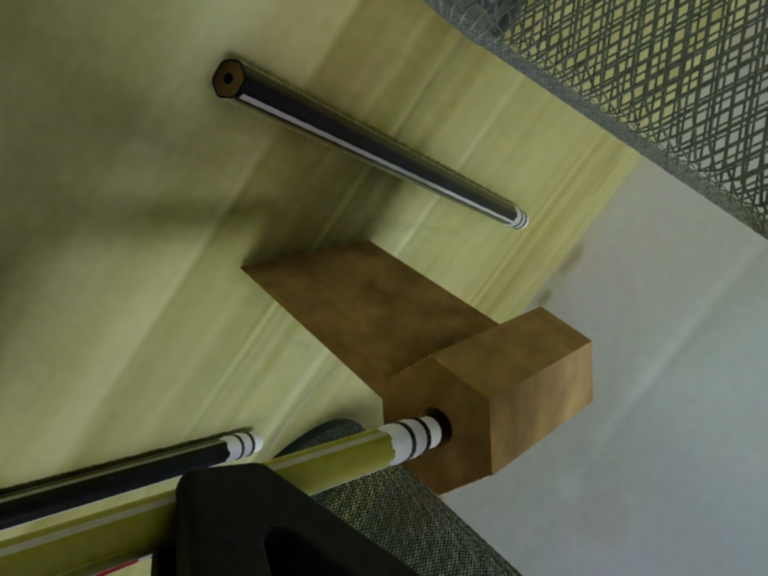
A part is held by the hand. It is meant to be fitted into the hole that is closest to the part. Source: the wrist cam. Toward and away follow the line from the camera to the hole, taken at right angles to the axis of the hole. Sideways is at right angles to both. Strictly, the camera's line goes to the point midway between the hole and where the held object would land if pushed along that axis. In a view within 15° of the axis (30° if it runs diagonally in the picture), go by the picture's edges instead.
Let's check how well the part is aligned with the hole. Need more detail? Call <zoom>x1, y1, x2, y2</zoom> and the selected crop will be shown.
<zoom>340, 370, 480, 510</zoom>
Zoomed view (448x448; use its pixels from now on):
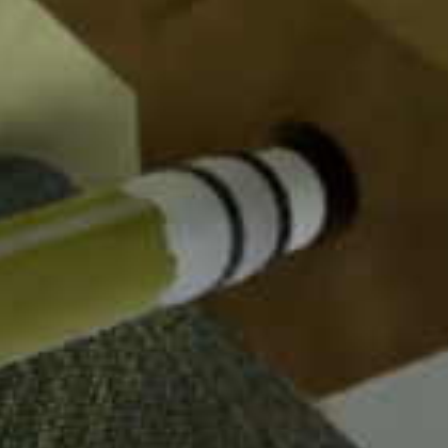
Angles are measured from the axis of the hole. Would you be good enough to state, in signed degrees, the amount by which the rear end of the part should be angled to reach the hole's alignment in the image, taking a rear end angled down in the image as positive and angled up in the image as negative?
+7°
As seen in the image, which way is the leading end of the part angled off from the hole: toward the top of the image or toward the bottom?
bottom
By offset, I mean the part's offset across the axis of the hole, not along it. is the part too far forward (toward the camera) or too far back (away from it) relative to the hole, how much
too far back, 1 mm
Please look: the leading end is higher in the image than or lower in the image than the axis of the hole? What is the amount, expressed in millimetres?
0 mm
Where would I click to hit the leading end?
[288, 196]
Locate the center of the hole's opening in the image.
[302, 182]
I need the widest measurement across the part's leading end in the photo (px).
101 px
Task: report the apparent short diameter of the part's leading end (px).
79 px
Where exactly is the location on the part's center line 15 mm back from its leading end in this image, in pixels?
[147, 243]
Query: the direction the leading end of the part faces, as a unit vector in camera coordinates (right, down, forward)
[0.61, -0.05, 0.79]
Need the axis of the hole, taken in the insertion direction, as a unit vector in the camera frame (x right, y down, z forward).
[0.59, -0.17, 0.79]
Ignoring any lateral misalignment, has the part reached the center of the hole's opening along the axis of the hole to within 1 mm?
yes
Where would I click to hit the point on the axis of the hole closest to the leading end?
[296, 186]
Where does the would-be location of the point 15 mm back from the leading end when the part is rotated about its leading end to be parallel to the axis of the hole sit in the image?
[152, 274]
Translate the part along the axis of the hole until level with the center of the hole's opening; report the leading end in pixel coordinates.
[293, 193]
